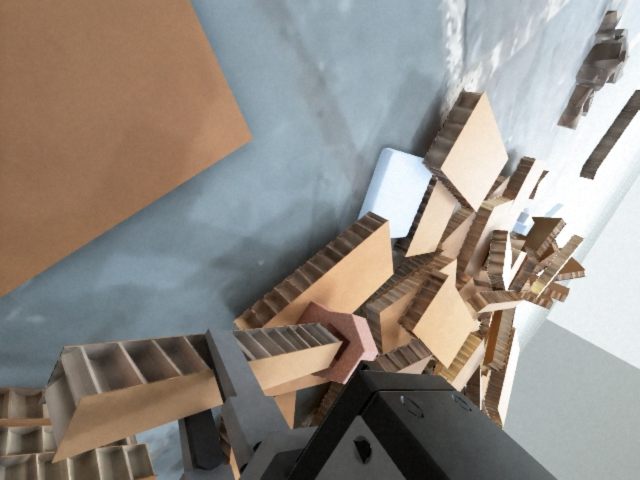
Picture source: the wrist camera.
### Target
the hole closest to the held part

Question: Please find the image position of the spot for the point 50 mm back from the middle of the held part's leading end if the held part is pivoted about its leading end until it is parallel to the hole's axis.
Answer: (287, 339)

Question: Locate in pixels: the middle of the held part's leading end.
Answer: (324, 344)

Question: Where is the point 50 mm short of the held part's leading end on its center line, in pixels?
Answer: (287, 352)

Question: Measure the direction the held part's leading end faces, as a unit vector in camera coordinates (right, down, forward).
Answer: [0.54, 0.18, 0.82]

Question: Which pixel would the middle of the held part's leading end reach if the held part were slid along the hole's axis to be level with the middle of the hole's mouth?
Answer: (327, 344)

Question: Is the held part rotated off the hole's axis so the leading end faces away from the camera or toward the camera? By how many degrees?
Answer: Away, 1°

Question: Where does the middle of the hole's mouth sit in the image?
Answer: (330, 344)

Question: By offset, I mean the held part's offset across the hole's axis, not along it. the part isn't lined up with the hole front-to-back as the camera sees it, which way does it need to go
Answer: forward, toward the camera

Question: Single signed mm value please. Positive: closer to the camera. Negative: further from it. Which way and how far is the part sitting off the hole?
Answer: -3.6

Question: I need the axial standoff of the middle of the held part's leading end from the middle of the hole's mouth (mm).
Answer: 4.9 mm

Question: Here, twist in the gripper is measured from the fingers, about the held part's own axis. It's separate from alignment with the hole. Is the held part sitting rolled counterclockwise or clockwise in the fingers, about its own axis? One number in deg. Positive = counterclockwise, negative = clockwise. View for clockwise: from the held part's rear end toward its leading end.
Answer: 2
